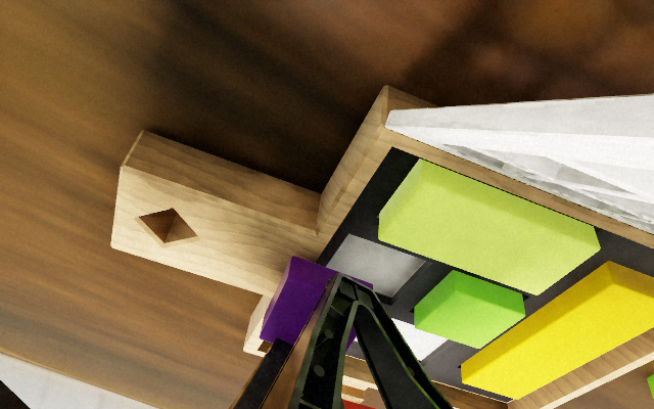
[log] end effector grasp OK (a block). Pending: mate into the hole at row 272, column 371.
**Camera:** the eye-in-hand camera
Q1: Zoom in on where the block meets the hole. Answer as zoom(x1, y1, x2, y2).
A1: zoom(200, 109, 500, 409)
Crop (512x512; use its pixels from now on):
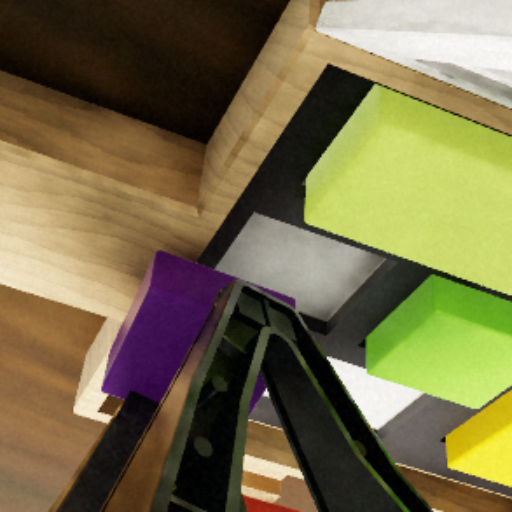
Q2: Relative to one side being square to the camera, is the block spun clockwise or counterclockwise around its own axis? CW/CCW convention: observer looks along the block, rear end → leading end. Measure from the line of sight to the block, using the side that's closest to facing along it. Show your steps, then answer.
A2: Across its leading end, its midline runs from (132, 300) to (267, 347)
Square to the camera, that would run from (128, 317) to (272, 332)
So it's rolled about 17° clockwise
=> clockwise
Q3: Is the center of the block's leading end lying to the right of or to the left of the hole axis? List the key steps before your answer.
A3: Leading end at (200, 324), hole at (293, 278)
Gap along the axis ≈ 13.5 mm
Pushed straight in, it lands at (209, 266)
Its miss has a component of 84.7 px left
Scale that way ≈ 5.07 px/mm
Offset = 84.7 / 5.07 = 16.7 mm
=> left
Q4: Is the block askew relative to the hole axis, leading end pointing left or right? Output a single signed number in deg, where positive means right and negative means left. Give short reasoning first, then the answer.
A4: Leading end at (200, 324)
10 mm back along its center line: (196, 362)
If it were straight, that would be at (193, 371)
The difference has a component of 2.5 px right
At about 5.6 px/mm, that's 2.5 / 5.6 = 0.4 mm
Its rear end leans asin(0.4 / 10) = 2° that way, so its leading end points left
=> -2
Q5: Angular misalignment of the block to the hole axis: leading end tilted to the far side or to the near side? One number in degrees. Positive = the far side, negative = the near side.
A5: 15
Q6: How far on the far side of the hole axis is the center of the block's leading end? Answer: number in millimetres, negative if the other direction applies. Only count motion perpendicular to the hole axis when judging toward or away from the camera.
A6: -0.9
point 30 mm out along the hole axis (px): (283, 418)
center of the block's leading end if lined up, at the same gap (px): (289, 337)
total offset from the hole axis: 16.7 mm
